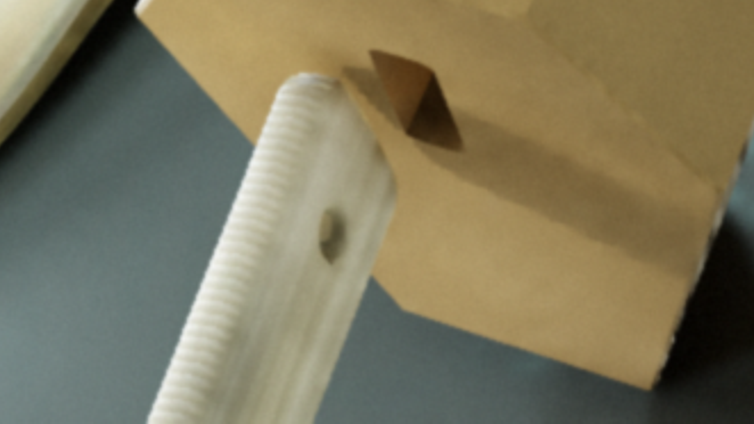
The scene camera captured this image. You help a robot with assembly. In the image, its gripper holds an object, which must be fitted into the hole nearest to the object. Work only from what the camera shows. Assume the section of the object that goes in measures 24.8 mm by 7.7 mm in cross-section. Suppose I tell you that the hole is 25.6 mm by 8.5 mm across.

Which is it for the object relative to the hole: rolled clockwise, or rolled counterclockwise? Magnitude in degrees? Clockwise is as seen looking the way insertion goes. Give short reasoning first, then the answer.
Across its leading end, its midline runs from [324, 120] to [375, 124]
Matched to the hole, that would run from [322, 117] to [377, 128]
So it's rolled about 13° counterclockwise
Answer: counterclockwise, 13 degrees
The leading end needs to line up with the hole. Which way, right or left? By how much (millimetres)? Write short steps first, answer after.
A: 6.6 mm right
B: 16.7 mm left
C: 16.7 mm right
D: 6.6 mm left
Leading end at [349, 122], hole at [418, 102]
Gap along the axis ≈ 3.7 mm
Pushed straight in, it lands at [361, 96]
Its miss has a component of 54.3 px left
Scale that way ≈ 8.26 px/mm
Offset = 54.3 / 8.26 = 6.6 mm
Answer: A
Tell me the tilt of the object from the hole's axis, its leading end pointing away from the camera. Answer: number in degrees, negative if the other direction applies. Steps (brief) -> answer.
If it were straight, the object would be seen about 71° from end-on
It's seen about 59° from end-on
Its rear end leans 71 - 59 = 12° towards the camera, so its leading end points away from the camera
Answer: 12
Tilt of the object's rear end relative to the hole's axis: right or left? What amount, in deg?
right, 1 degree
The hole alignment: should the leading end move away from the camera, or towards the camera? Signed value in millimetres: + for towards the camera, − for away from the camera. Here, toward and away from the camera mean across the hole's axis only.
6.4
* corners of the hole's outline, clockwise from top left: [365, 46], [431, 65], [469, 156], [406, 137]
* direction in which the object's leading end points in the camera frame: [0.31, -0.77, 0.56]
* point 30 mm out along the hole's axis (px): [320, 324]
